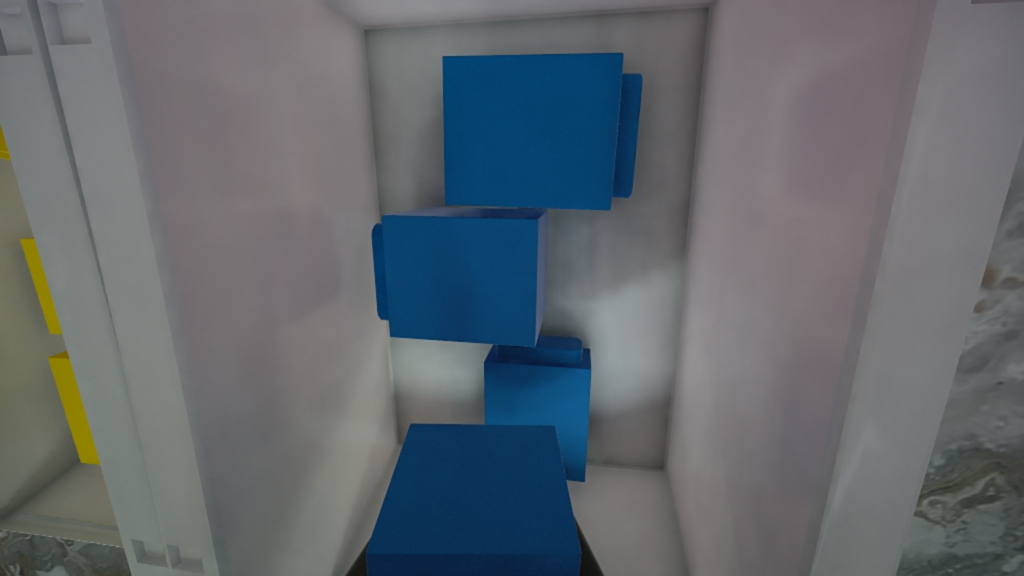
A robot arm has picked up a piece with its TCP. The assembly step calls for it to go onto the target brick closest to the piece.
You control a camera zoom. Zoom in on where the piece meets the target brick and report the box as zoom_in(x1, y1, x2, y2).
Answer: zoom_in(330, 196, 710, 576)
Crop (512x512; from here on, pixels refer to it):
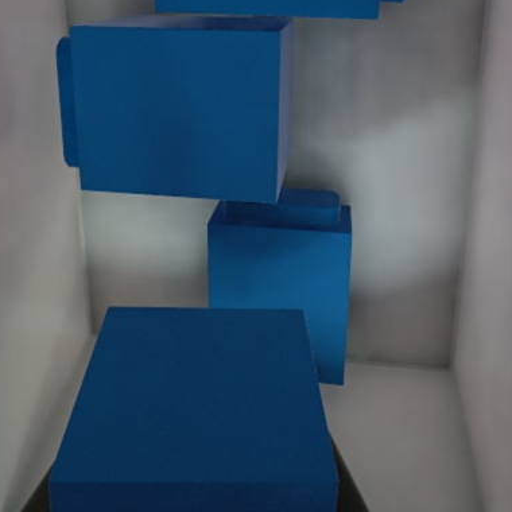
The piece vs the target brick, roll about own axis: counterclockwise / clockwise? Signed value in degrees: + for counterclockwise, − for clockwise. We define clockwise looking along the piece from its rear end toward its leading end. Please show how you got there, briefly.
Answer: Across its leading end, its midline runs from (111, 402) to (296, 403)
Matched to the target brick, that would run from (112, 404) to (296, 401)
So it's rolled about 2° clockwise
Answer: -2
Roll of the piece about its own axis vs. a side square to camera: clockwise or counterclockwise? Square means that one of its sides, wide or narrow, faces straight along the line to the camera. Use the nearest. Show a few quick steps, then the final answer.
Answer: Across its leading end, its midline runs from (111, 402) to (296, 403)
Square to the camera, that would run from (111, 400) to (296, 406)
So it's rolled about 2° counterclockwise
Answer: counterclockwise
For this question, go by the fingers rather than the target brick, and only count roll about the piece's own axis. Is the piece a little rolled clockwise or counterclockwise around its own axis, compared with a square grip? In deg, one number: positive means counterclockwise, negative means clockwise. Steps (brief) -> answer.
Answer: Across its leading end, its midline runs from (111, 402) to (296, 403)
Square in the fingers, that would run from (112, 404) to (296, 402)
So it's rolled about 2° clockwise
Answer: -2
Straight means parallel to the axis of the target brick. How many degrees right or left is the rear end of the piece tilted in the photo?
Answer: 11° right.
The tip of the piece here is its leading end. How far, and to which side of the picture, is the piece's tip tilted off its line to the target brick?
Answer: 11° to the left
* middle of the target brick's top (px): (276, 306)
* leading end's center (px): (204, 403)
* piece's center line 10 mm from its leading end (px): (201, 451)
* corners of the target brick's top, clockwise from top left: (205, 222), (353, 232), (344, 387), (208, 371)
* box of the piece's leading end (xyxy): [108, 305, 303, 489]
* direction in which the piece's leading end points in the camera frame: [-0.03, -0.29, 0.96]
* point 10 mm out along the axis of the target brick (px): (271, 333)
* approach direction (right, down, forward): [0.16, -0.25, 0.96]
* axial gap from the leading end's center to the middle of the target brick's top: 32.8 mm
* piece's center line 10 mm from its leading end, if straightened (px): (190, 449)
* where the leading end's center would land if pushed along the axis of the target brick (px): (237, 299)
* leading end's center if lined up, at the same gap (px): (256, 413)
